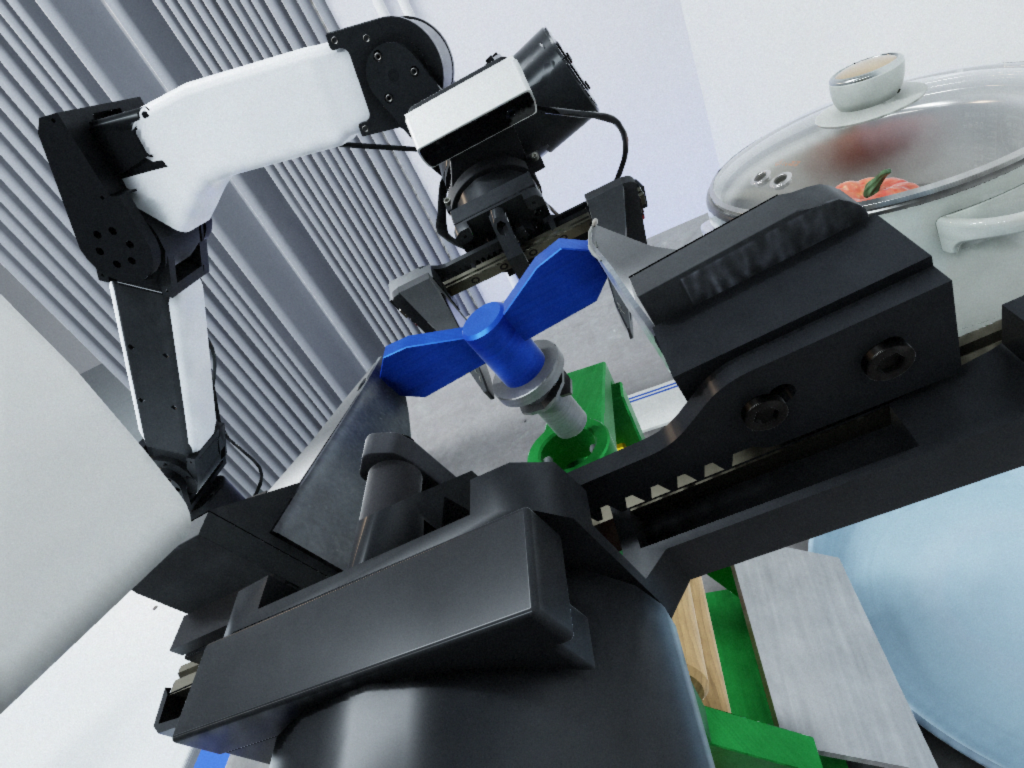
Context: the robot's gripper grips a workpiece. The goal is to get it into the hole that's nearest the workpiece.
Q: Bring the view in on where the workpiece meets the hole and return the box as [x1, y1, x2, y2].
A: [420, 260, 660, 500]
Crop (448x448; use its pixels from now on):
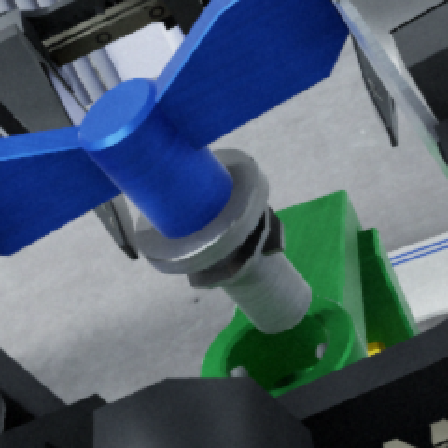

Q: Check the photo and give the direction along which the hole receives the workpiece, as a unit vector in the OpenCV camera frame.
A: [0.42, 0.76, 0.49]

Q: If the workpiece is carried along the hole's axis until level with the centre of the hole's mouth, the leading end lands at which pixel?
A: (297, 332)

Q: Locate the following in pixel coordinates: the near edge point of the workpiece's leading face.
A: (297, 330)

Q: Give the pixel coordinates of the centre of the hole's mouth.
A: (273, 349)

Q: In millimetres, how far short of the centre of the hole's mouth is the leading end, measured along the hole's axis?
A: 5.5 mm

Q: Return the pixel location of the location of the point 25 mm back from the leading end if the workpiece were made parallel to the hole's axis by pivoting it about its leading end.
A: (232, 202)

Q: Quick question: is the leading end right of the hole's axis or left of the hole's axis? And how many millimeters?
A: Right, 5.2 mm

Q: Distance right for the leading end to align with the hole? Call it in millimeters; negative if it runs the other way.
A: -5.2

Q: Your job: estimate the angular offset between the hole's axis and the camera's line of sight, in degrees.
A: 52°

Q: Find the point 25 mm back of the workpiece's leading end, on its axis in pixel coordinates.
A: (211, 223)

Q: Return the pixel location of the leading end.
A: (286, 310)

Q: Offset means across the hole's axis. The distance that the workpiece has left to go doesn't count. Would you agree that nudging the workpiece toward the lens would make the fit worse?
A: No

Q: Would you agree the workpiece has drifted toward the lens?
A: No

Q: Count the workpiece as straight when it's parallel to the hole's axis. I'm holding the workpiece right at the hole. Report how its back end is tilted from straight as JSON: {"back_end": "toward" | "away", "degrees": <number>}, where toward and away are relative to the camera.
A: {"back_end": "toward", "degrees": 5}

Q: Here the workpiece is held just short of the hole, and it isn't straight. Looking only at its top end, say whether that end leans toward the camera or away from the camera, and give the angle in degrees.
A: Toward the camera, 5°

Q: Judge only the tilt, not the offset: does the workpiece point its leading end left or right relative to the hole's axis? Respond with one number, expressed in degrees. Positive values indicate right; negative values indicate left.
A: +11

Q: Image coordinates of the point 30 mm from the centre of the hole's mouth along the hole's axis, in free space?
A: (207, 222)

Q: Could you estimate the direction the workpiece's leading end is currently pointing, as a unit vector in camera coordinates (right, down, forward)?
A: [0.56, 0.62, 0.55]
